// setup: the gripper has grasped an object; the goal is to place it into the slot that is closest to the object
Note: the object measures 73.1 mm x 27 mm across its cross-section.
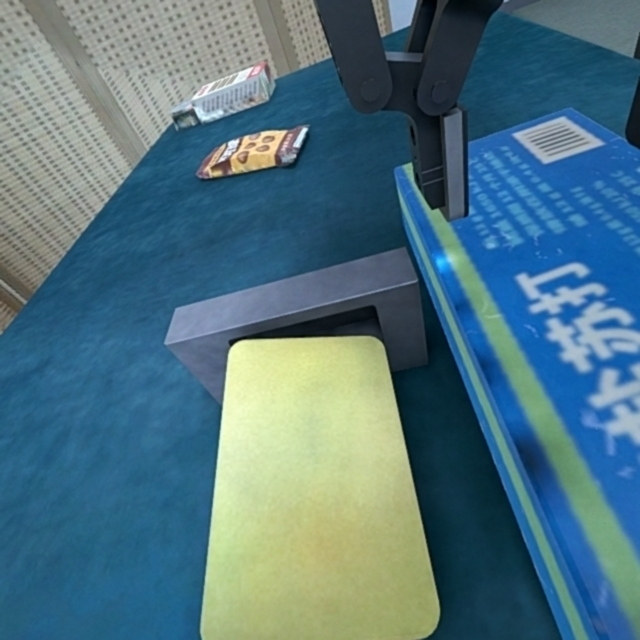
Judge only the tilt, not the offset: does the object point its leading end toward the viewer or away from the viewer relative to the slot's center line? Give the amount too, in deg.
6.9 deg toward
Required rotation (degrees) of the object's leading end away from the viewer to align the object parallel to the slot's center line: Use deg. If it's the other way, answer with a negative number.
6.9
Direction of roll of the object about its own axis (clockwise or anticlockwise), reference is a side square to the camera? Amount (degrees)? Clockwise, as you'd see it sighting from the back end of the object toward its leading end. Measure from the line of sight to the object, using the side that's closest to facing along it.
2.4 deg clockwise
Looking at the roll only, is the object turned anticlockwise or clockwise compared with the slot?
clockwise
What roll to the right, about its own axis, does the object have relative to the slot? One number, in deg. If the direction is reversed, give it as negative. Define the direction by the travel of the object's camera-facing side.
18.0
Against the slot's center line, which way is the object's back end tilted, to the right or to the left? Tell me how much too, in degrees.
0.7 deg right
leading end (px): [306, 351]
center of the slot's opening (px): [307, 342]
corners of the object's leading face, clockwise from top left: [236, 338], [375, 333], [367, 362], [243, 367]
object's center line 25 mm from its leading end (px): [309, 397]
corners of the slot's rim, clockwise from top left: [226, 340], [375, 303], [385, 343], [250, 374]
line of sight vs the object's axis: 56.9 deg
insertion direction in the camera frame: [-0.06, -0.71, 0.70]
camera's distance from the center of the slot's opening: 18.8 cm
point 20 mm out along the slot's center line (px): [308, 373]
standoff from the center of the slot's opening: 6 mm
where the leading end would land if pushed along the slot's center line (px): [306, 342]
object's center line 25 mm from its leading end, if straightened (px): [308, 393]
